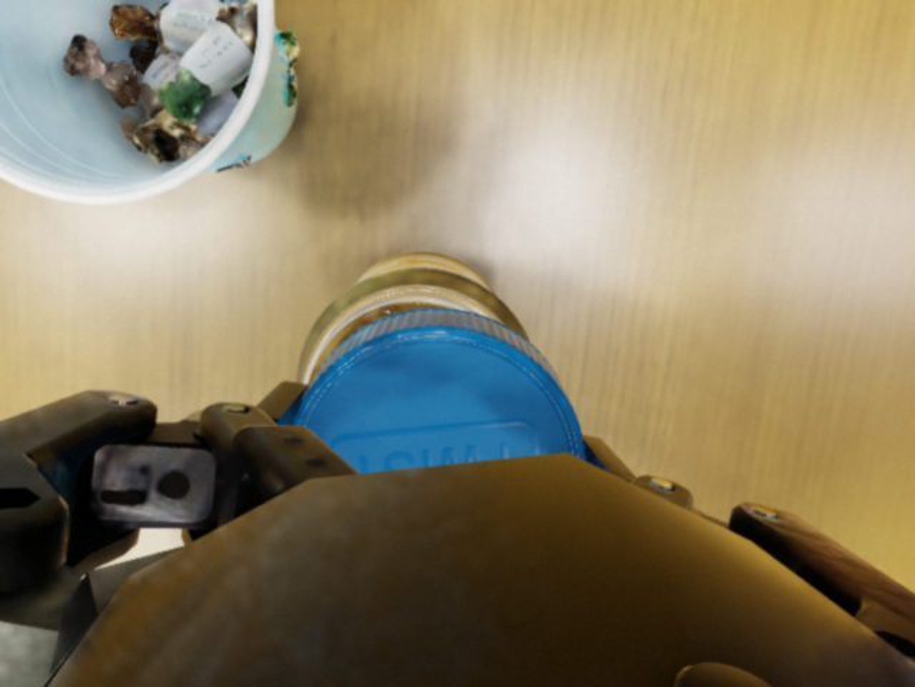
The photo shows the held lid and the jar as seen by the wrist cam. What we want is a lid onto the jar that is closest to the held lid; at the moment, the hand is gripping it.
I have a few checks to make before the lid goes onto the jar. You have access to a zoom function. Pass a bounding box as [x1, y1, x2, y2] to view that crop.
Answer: [210, 240, 630, 660]
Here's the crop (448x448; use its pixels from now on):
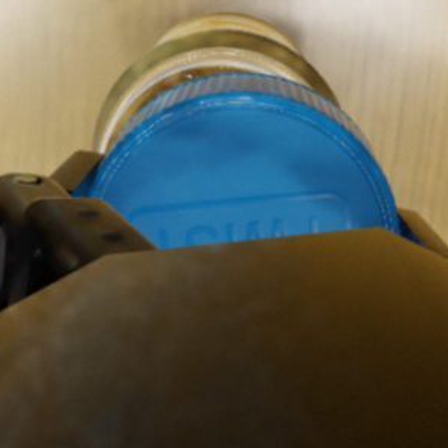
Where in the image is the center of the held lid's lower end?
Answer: [241, 216]
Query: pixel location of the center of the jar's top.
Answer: [220, 182]
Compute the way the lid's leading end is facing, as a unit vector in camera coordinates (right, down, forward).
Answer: [-0.02, -0.24, 0.97]
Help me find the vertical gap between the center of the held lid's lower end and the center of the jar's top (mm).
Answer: 9.7
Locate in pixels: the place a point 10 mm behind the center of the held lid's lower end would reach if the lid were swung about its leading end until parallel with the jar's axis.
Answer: [241, 230]
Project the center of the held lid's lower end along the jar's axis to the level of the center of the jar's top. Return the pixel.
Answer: [241, 203]
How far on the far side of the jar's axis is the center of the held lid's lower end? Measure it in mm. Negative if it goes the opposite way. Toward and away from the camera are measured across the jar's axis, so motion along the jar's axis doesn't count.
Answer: 5.7
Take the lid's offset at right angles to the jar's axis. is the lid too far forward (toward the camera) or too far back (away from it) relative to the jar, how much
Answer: too far back, 5.7 mm
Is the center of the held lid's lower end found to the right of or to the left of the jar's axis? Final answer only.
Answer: right
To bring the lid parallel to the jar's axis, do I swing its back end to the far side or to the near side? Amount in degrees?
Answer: 3° to the near side
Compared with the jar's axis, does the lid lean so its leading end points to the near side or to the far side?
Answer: near side
